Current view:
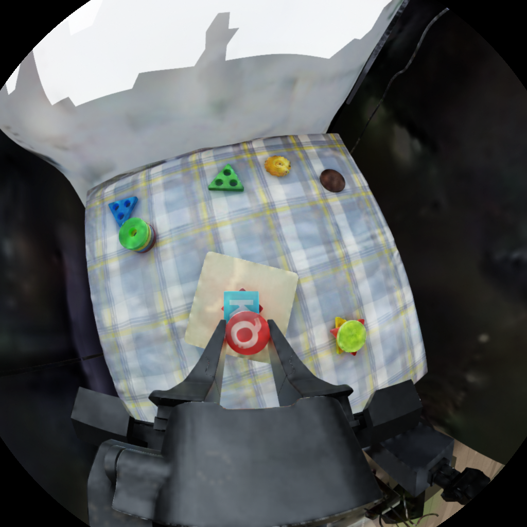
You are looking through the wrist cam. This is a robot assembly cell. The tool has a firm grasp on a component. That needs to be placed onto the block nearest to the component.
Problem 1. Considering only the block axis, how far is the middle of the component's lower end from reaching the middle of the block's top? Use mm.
Hard to tell when looking along the axis: roughly 0 to 8 mm. A look from the side would help.
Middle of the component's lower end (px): (246, 329)
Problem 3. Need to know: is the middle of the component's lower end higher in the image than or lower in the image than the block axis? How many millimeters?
Lower, 17 mm
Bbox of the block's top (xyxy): [223, 290, 259, 326]
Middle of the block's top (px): (241, 308)
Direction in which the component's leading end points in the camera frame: [-0.11, 0.21, 0.97]
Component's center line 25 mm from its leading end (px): (247, 333)
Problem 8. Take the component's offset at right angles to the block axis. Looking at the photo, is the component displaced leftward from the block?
No
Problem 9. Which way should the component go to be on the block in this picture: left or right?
left
